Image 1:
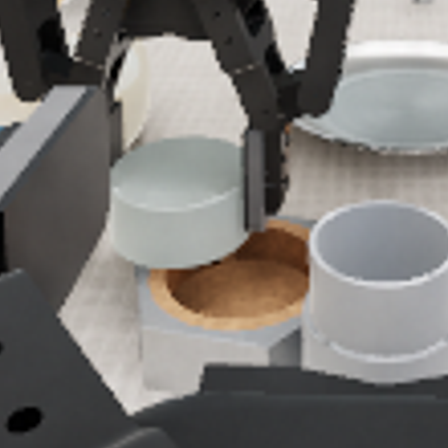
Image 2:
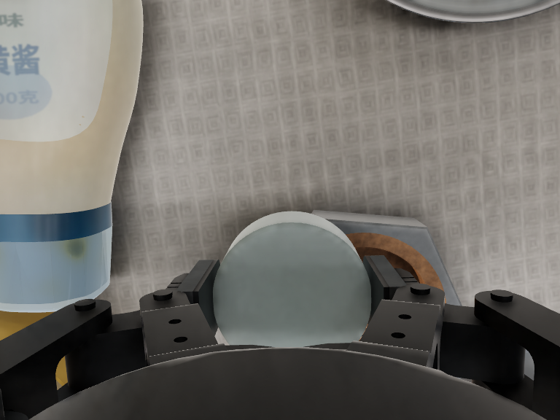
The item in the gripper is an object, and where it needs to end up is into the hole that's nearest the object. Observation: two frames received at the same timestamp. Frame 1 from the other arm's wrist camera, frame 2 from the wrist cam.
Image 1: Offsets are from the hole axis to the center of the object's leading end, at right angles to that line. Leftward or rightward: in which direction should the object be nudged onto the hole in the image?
Rightward
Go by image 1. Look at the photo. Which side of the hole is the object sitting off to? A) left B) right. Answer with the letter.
A
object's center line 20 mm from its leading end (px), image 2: (291, 299)
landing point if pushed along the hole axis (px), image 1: (183, 237)
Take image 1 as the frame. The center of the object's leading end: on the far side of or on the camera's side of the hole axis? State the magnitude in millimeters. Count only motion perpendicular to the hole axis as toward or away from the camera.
far side, 22.5 mm
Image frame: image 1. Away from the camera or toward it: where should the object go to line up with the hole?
Toward it
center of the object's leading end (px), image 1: (183, 226)
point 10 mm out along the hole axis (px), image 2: (365, 325)
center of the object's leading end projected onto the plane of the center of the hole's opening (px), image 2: (291, 276)
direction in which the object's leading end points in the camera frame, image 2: [0.03, -0.17, 0.99]
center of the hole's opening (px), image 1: (243, 268)
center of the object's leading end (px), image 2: (291, 280)
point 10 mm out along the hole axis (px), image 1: (242, 240)
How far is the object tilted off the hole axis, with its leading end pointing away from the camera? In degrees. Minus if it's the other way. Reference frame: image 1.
+1
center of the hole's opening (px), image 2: (361, 314)
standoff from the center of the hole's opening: 4.4 mm
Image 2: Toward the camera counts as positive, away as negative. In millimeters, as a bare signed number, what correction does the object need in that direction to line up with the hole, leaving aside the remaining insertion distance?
-20.3
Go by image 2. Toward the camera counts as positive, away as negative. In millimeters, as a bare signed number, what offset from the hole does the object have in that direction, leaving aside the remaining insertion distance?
20.3
